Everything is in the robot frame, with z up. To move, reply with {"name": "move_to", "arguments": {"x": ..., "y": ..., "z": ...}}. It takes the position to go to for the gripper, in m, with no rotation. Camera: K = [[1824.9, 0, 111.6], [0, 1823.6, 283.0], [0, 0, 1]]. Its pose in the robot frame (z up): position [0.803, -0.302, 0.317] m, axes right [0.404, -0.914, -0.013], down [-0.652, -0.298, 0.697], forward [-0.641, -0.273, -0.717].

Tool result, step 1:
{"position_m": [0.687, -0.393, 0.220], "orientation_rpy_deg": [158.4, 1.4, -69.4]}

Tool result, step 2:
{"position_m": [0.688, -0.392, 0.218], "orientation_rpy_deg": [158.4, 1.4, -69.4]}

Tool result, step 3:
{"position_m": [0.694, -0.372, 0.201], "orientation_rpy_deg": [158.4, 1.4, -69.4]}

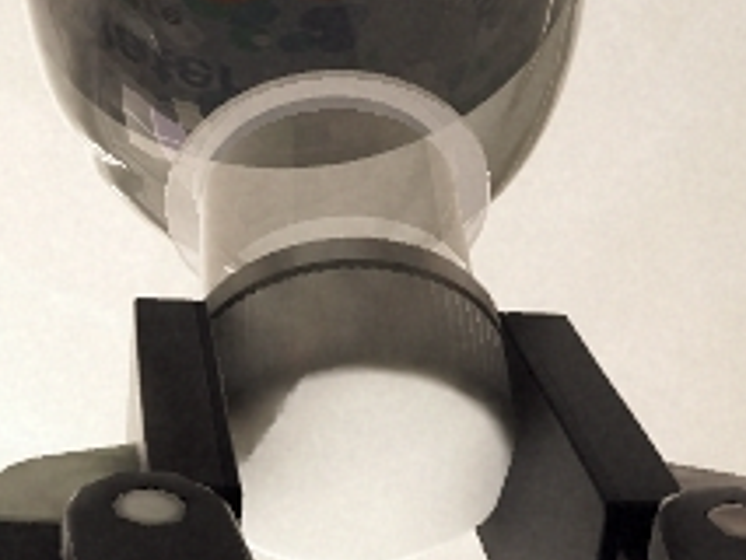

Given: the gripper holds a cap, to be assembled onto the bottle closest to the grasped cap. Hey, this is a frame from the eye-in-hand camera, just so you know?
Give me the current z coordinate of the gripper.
0.201 m
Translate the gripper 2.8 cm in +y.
{"name": "move_to", "arguments": {"x": 0.694, "y": -0.344, "z": 0.201}}
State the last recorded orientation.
[158.4, 1.4, -69.4]
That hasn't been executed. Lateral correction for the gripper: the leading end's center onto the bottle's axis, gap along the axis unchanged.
{"name": "move_to", "arguments": {"x": 0.698, "y": -0.369, "z": 0.201}}
